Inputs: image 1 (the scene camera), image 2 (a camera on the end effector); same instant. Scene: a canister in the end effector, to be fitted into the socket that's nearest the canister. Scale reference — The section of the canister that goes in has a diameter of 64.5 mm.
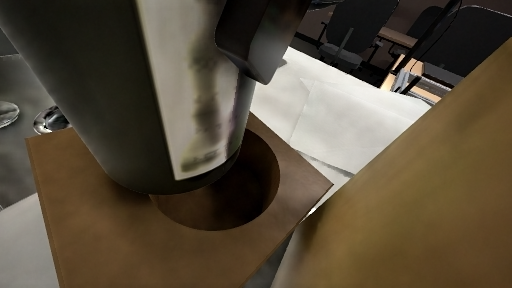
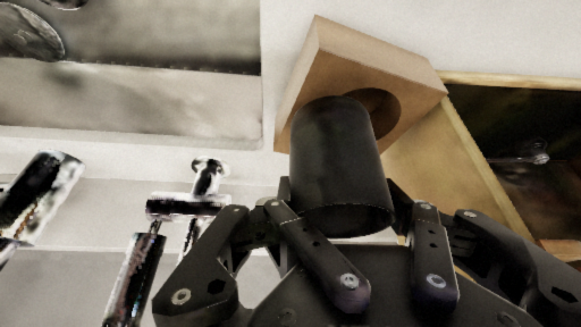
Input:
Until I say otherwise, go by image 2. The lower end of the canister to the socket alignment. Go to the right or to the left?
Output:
right

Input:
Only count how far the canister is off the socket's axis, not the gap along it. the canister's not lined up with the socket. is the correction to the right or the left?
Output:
to the right

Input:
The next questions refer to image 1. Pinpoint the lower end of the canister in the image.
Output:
[178, 140]

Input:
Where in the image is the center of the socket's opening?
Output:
[219, 163]

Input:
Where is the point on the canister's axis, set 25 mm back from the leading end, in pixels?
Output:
[173, 99]

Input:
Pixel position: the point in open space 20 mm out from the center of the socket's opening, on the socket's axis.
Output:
[223, 135]

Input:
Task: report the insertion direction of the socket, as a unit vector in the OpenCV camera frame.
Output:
[-0.23, 0.67, 0.70]

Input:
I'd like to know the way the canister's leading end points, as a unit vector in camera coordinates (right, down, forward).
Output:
[-0.22, 0.67, 0.71]

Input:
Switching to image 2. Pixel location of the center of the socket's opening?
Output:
[358, 121]

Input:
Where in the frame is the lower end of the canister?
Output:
[328, 125]

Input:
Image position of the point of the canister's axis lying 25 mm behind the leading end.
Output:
[331, 149]

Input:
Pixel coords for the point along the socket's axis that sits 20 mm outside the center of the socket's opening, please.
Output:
[362, 140]

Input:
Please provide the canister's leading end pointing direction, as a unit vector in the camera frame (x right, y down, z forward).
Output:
[0.01, -0.83, 0.56]

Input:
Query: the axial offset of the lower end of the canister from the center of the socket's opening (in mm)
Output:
2

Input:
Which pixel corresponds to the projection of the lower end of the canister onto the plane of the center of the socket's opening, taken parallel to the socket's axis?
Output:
[328, 123]

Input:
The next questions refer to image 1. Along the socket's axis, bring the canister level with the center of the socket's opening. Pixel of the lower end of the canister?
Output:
[179, 142]

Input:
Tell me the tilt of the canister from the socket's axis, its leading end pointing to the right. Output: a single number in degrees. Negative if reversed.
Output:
1

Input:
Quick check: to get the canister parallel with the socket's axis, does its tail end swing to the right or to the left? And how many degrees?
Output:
1° right
